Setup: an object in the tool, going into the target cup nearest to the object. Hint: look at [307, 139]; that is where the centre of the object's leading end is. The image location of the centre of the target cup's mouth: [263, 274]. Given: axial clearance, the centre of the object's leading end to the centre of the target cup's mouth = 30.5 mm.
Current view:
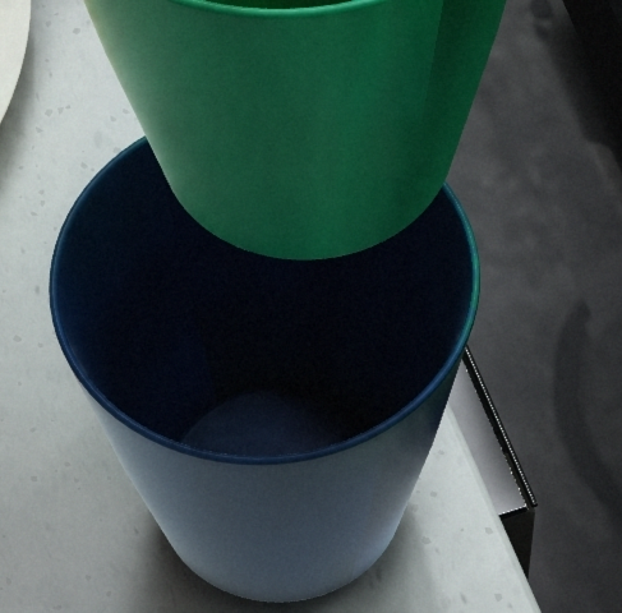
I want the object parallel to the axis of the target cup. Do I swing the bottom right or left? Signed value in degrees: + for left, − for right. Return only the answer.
0

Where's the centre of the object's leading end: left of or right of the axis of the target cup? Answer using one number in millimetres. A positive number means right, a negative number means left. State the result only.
+9.3

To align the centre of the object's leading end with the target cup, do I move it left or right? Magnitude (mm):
9.3 mm left

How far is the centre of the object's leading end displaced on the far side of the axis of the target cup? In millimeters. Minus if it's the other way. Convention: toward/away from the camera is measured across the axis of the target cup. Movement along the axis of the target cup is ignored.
+7.4

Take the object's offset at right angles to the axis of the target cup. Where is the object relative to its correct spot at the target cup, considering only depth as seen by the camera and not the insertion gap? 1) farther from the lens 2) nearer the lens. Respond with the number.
1

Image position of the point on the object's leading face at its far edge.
[299, 23]

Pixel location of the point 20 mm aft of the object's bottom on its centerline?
[303, 69]

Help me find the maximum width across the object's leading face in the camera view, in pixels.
295

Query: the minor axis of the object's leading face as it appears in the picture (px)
237

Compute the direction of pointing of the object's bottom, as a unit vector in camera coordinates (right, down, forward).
[0.05, 0.54, 0.84]

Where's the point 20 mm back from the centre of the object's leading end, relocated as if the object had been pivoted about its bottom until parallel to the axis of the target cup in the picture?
[303, 69]

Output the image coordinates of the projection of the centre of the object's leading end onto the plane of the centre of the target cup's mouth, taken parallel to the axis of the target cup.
[312, 237]

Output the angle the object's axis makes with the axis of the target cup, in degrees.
0
